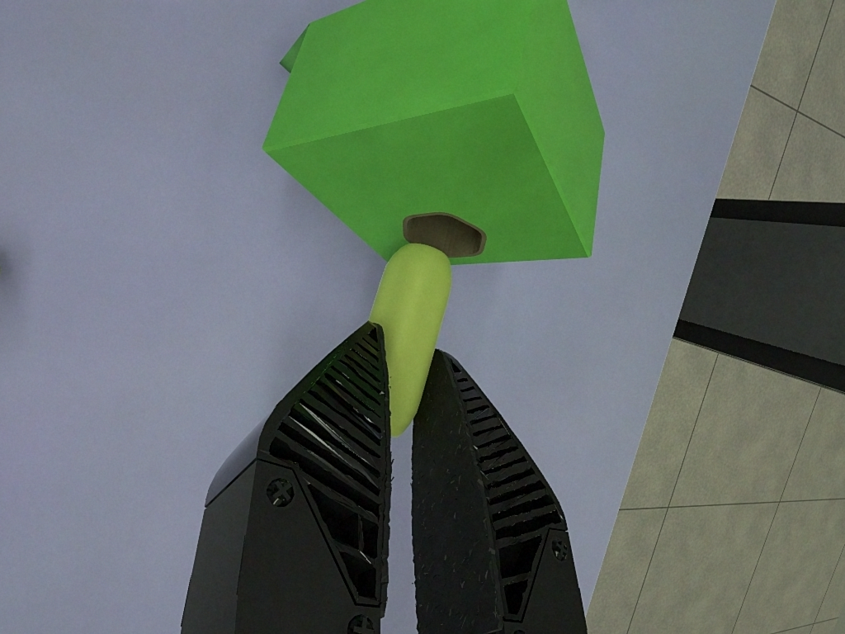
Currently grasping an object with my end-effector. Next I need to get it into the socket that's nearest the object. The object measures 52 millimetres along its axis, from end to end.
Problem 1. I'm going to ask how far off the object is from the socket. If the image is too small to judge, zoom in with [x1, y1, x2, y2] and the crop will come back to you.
[330, 140, 590, 400]
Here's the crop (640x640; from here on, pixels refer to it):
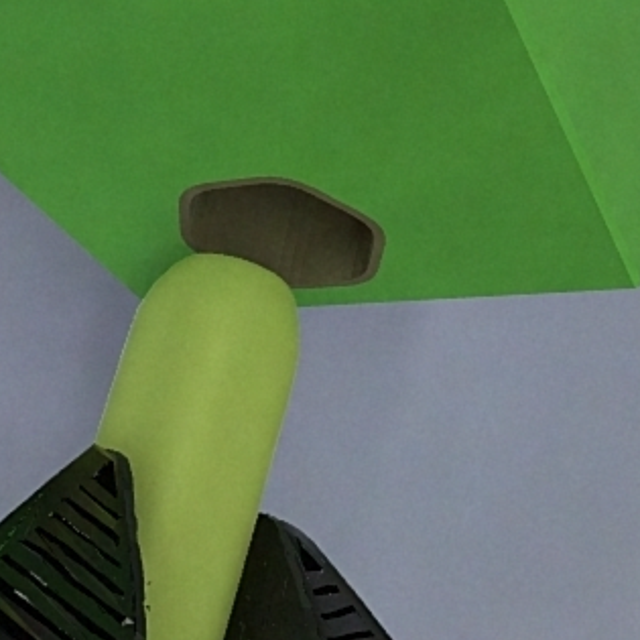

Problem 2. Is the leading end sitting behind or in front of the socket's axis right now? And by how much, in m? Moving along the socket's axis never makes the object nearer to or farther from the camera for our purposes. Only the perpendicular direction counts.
0.0021 m behind

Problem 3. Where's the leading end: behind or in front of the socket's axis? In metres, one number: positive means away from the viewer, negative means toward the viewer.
0.0021

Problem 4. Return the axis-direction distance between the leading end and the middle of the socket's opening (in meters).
0.0052

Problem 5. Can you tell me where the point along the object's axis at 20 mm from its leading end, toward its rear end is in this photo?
x=189, y=435

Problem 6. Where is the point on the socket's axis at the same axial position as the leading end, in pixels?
x=271, y=276

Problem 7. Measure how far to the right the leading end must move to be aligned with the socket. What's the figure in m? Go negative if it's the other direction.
0.0039

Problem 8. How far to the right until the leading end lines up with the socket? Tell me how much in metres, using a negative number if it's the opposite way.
0.0039

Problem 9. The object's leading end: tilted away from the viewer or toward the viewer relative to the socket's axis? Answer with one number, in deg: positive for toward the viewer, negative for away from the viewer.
6

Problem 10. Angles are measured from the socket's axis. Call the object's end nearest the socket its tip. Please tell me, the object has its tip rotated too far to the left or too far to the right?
Too far to the right.

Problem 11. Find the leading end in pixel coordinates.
x=236, y=276

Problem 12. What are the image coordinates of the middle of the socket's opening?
x=280, y=237

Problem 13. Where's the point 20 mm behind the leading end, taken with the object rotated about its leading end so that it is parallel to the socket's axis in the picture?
x=200, y=433
